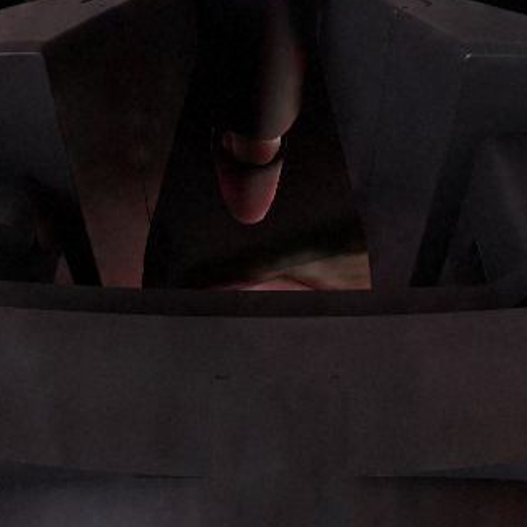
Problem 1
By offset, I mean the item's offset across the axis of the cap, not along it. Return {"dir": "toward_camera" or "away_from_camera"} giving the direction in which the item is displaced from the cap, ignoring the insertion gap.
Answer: {"dir": "toward_camera"}
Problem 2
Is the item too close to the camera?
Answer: Yes.
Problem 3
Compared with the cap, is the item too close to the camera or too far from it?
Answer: Too close
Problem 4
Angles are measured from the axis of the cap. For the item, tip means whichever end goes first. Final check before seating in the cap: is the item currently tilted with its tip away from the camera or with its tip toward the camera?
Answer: It is tilted with its tip 6° away from the camera.
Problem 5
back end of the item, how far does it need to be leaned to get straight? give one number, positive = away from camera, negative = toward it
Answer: +6°
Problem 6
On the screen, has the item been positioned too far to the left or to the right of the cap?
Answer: It has been positioned too far to the right.
